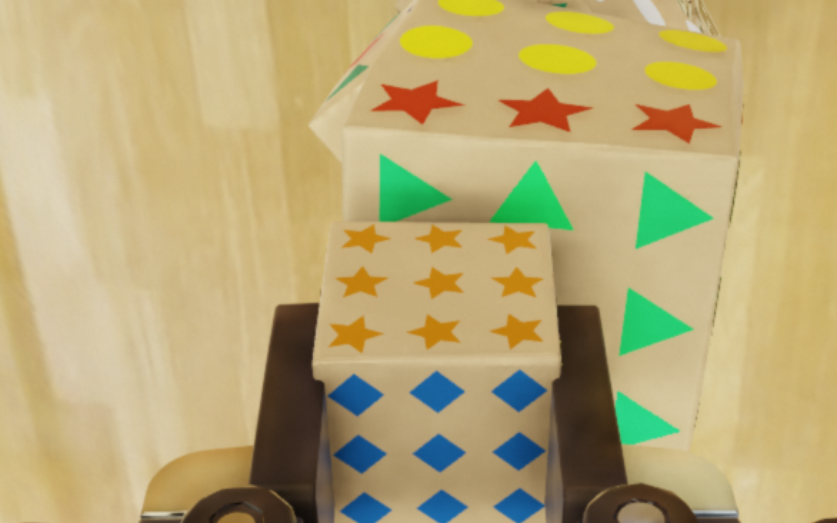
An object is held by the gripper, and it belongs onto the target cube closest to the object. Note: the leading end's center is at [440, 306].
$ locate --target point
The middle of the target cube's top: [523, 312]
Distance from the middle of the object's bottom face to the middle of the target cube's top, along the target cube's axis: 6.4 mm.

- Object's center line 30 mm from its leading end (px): [439, 451]
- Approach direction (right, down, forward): [0.13, -0.53, 0.83]
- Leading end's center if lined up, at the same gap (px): [518, 336]

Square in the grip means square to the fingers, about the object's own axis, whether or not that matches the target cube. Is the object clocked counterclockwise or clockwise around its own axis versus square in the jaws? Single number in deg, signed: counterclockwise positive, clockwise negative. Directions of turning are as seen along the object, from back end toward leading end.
0

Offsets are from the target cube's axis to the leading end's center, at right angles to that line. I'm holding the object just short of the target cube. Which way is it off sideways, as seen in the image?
Left.

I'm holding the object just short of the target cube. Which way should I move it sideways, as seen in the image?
Right.

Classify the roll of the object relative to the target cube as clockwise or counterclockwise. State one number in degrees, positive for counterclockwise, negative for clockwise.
2

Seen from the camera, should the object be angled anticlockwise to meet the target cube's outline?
No

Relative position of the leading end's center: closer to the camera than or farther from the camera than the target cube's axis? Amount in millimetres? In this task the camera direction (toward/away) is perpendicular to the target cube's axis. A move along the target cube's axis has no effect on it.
Closer, 1.6 mm

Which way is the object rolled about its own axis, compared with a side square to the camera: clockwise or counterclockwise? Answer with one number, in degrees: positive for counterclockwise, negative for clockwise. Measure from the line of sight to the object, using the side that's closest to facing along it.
1

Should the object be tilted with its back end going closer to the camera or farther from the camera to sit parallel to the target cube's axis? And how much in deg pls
Closer, 3°
